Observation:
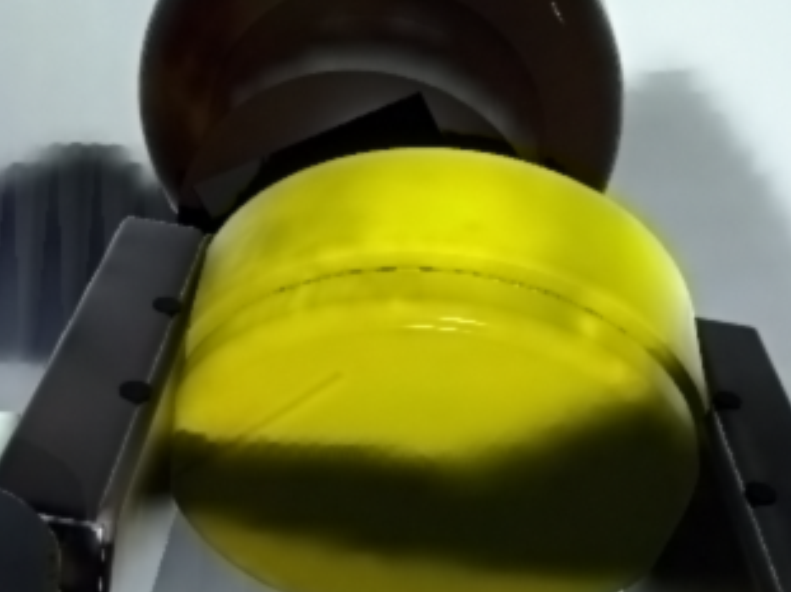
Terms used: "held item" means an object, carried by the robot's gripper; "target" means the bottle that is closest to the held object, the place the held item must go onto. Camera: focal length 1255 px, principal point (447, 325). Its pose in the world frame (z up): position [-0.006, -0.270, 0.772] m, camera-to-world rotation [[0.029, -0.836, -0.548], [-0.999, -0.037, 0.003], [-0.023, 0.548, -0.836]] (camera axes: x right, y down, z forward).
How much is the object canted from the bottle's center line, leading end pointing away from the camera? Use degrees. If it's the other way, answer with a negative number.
-14.1

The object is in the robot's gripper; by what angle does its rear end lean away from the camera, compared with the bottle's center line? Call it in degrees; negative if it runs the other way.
14.1

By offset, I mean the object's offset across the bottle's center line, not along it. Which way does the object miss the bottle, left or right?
right

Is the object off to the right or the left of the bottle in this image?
The right

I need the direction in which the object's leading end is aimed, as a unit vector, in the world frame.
[0.24, -0.04, -0.97]

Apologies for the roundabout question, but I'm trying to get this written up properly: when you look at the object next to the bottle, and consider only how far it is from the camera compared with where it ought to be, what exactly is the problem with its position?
It's too far from the camera

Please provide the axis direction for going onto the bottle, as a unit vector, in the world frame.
[0.00, 0.00, -1.00]

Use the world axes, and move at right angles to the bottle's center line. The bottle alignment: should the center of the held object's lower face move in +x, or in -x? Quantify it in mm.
+x, 3.0 mm

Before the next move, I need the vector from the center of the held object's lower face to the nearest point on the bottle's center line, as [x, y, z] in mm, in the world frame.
[3.0, 7.2, 0.0]

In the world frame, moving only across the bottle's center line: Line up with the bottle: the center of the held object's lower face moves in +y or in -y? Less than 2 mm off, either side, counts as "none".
+y

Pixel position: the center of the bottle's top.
(360, 243)

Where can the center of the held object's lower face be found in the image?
(441, 343)

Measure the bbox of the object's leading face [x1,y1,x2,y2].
[192, 147, 695, 490]

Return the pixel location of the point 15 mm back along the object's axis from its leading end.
(426, 499)

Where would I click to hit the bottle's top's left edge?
(174, 224)

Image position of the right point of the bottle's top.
(544, 263)

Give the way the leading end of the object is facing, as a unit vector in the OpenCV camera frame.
[0.07, -0.73, 0.68]

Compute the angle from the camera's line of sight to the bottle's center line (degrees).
30.0°

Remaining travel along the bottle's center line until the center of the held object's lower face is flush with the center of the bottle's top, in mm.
10.2 mm

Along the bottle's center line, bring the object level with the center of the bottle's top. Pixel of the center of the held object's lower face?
(444, 277)
